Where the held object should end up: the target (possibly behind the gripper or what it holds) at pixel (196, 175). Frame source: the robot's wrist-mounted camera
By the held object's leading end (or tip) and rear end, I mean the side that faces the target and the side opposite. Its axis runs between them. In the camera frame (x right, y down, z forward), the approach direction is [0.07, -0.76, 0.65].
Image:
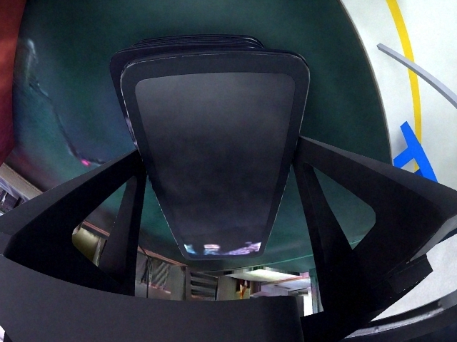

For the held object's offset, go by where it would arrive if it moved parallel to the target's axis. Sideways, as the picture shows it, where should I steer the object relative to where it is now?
Further left
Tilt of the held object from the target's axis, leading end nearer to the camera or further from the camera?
Further
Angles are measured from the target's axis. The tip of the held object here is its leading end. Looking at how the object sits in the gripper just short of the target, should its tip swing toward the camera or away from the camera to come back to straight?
Its tip should swing 8° toward the camera.
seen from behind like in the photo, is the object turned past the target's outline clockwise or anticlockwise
anticlockwise
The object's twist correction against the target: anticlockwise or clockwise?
The twist correction is clockwise.
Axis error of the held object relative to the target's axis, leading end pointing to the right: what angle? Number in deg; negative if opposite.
-6
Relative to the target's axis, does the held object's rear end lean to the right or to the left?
Right
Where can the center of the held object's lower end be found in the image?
(220, 197)
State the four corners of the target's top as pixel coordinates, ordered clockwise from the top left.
(103, 53), (276, 46), (242, 230), (168, 223)
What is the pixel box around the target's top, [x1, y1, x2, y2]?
[103, 46, 276, 230]
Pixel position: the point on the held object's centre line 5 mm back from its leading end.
(220, 204)
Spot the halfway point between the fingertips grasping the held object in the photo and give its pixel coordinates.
(217, 151)
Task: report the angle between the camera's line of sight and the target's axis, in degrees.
52°
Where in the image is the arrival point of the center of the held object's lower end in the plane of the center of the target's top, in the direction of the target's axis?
(222, 177)
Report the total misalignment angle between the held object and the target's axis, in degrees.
10°
